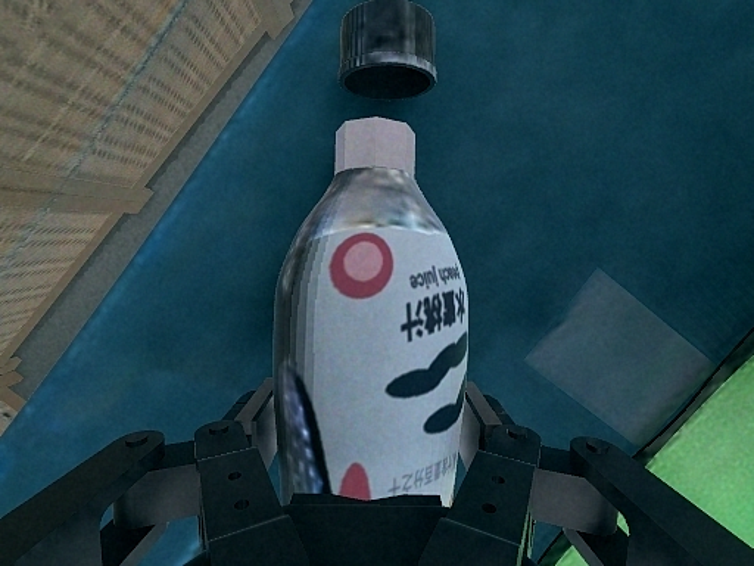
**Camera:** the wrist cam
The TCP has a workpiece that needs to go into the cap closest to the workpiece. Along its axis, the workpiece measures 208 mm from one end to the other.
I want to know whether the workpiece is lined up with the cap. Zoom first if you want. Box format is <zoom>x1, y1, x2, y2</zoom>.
<zoom>120, 60, 560, 500</zoom>
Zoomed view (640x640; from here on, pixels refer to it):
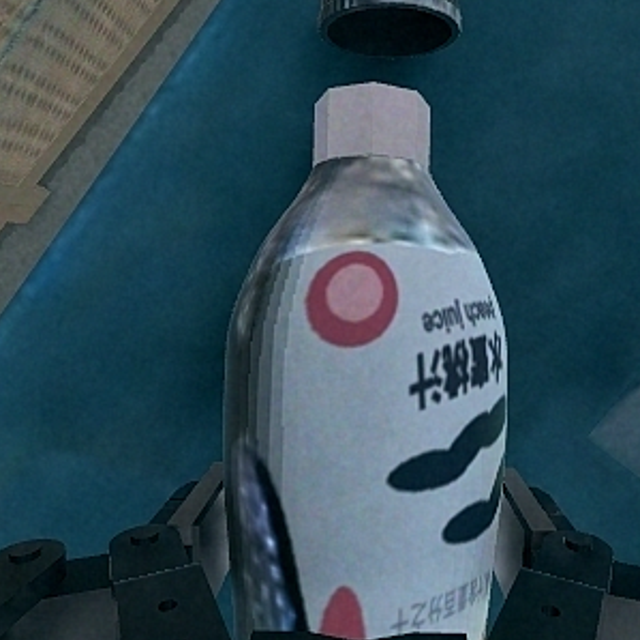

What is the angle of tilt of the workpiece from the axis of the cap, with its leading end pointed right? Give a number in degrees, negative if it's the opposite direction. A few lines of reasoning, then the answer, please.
Leading end at (372, 105)
50 mm back along its center line: (368, 311)
If it were straight, that would be at (371, 310)
The difference has a component of 2.8 px left
At about 4.0 px/mm, that's 2.8 / 4.0 = 0.7 mm
Its tail end leans asin(0.7 / 50) = 1° that way, so its leading end points right
Answer: 1

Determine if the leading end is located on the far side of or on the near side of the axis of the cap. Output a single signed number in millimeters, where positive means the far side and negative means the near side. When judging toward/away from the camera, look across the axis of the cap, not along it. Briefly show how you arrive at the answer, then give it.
Leading end at (372, 105), cap at (389, 34)
Gap along the axis ≈ 15.7 mm
Pushed straight in, it lands at (373, 37)
Its miss has a component of 3.3 px to the far side
Scale that way ≈ 1.66 px/mm
Offset = 3.3 / 1.66 = 2.0 mm
Answer: 2.0

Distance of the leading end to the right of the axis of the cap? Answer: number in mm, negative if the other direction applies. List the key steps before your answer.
Leading end at (372, 105), cap at (389, 34)
Gap along the axis ≈ 15.7 mm
Pushed straight in, it lands at (373, 37)
Its miss has a component of 16.2 px left
Scale that way ≈ 4.19 px/mm
Offset = 16.2 / 4.19 = 3.9 mm
Answer: -3.9

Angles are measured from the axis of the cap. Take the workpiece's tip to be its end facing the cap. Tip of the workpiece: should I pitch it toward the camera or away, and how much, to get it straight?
Toward, 5°

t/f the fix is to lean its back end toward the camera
false

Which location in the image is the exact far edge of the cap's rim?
(388, 56)

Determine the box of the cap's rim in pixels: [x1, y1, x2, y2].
[327, 7, 451, 56]
